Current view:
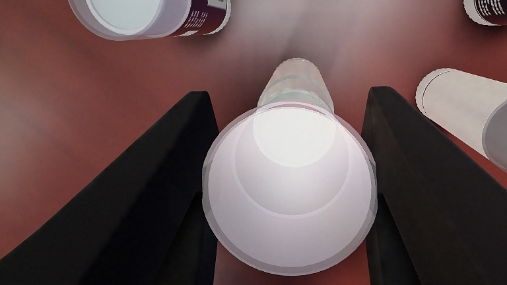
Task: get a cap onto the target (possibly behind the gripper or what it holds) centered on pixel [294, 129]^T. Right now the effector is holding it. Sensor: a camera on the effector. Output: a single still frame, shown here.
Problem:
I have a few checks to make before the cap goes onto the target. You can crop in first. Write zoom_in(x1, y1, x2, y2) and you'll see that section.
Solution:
zoom_in(110, 15, 380, 285)
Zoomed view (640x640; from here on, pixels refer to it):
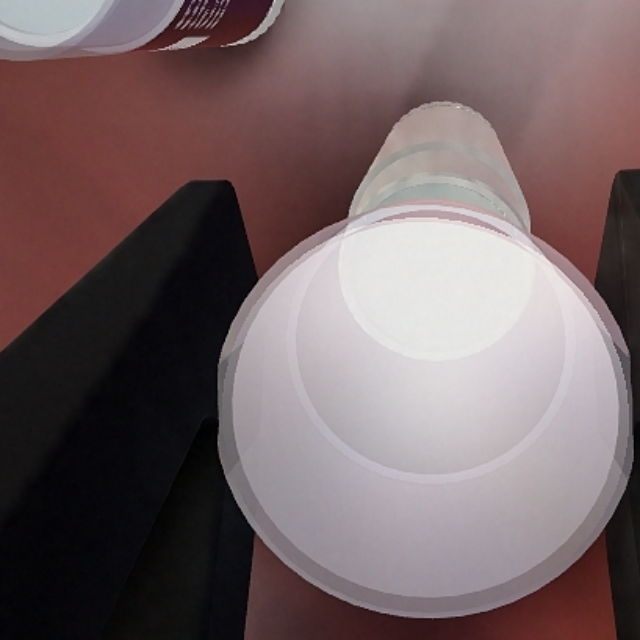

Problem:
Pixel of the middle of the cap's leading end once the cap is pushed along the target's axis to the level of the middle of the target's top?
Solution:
[433, 267]

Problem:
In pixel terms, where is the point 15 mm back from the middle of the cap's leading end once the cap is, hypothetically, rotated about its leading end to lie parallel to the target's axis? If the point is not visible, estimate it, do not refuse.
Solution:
[423, 417]

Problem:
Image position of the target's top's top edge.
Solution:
[438, 171]

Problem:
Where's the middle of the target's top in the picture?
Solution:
[435, 270]

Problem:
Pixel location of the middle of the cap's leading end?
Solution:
[428, 344]

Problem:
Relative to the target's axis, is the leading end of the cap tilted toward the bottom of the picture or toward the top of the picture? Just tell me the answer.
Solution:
down

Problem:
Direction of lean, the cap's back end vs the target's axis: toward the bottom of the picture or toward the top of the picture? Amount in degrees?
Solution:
up, 9°

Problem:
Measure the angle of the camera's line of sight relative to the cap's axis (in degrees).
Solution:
10°

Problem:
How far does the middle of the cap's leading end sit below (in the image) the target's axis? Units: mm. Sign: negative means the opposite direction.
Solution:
-0.3

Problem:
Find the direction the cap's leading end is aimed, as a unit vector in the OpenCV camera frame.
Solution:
[0.12, -0.13, 0.98]

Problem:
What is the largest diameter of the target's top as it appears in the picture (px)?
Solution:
197 px

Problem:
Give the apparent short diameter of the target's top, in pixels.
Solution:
187 px

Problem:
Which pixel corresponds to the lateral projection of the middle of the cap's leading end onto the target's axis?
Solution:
[431, 348]

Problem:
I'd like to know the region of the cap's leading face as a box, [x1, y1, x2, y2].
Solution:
[284, 198, 577, 485]

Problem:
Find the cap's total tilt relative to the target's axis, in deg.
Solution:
9°
